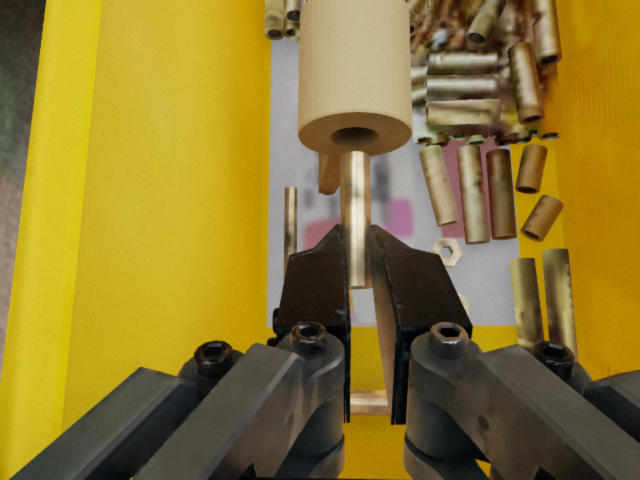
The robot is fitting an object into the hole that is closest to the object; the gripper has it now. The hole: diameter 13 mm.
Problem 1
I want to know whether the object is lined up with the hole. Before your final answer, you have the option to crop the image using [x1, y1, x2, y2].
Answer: [260, 80, 450, 270]
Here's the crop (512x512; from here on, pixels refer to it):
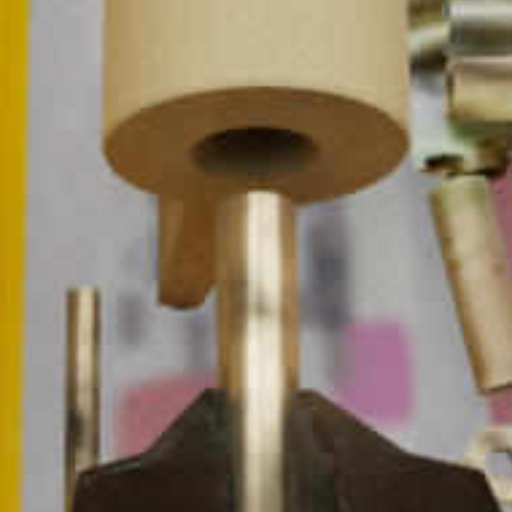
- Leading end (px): [255, 207]
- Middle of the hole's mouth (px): [255, 154]
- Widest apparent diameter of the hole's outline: 133 px
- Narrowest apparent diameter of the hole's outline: 53 px
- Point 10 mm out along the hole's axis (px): [255, 250]
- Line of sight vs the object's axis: 68 degrees
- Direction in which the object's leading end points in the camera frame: [0.00, -0.98, 0.21]
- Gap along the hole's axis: 3.0 mm
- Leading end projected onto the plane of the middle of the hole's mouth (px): [255, 181]

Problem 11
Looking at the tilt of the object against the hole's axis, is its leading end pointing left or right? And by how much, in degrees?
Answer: 1 degree left

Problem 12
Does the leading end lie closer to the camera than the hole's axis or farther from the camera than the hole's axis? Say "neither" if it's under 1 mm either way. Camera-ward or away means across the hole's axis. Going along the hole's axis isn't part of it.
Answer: Farther

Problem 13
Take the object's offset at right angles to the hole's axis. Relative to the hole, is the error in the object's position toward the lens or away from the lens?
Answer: Away from the lens
